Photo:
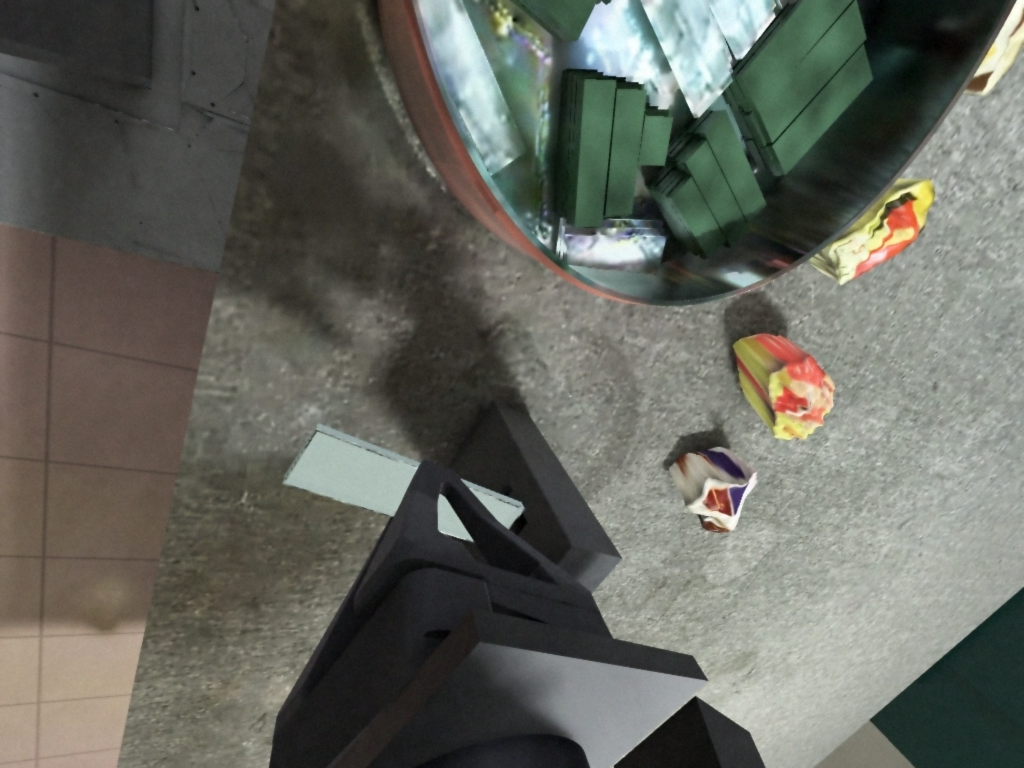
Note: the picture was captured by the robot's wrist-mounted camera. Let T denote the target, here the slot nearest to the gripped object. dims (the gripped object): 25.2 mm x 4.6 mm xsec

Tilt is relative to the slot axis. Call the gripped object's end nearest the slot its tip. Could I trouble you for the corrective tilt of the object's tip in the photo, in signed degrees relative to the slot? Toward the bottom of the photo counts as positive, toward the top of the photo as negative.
-4°
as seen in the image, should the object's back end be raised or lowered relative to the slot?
it should be lowered.
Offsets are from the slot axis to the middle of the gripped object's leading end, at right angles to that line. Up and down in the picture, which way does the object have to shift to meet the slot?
Down
